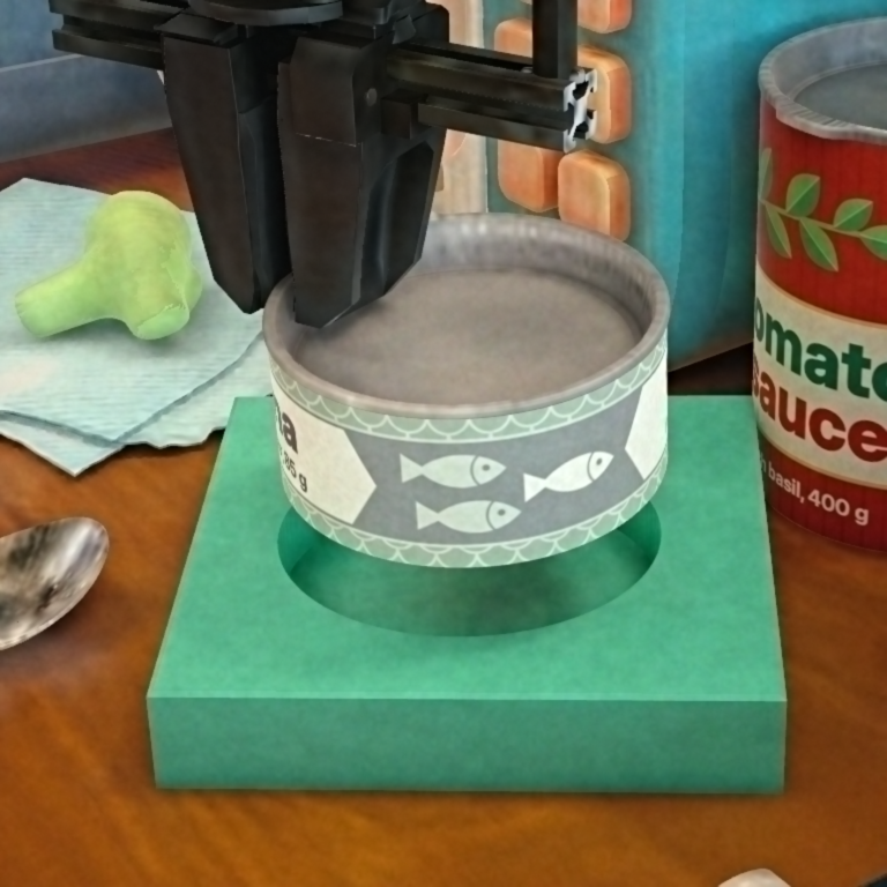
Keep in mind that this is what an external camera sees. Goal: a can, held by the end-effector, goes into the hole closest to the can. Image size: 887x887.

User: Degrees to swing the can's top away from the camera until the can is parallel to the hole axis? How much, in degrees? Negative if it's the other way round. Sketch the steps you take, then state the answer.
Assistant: Leading end at [473, 458]
20 mm back along its center line: [467, 356]
If it were straight, that would be at [470, 352]
The difference has a component of 3.5 px closer to the camera
At about 2.68 px/mm, that's 3.5 / 2.68 = 1.3 mm
Its top leans asin(1.3 / 20) = 4° that way, so its leading end points farther from the camera
Answer: 4

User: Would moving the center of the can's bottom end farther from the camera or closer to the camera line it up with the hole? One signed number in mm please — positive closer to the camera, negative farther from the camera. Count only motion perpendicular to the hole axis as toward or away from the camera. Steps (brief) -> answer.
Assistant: Leading end at [473, 458], hole at [468, 531]
Gap along the axis ≈ 18.0 mm
Pushed straight in, it lands at [476, 549]
Its miss has a component of 17.8 px closer to the camera
Scale that way ≈ 2.93 px/mm
Offset = 17.8 / 2.93 = 6.1 mm
Answer: -6.1

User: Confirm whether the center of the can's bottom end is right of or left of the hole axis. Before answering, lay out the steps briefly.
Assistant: Leading end at [473, 458], hole at [468, 531]
Gap along the axis ≈ 18.0 mm
Pushed straight in, it lands at [476, 549]
Its miss has a component of 7.6 px right
Scale that way ≈ 5.74 px/mm
Offset = 7.6 / 5.74 = 1.3 mm
Answer: right
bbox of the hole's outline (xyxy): [278, 440, 661, 636]
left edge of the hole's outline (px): [276, 538]
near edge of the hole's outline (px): [471, 636]
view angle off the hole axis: 59 deg
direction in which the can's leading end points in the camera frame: [0.06, 0.85, 0.53]
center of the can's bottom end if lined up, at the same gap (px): [465, 441]
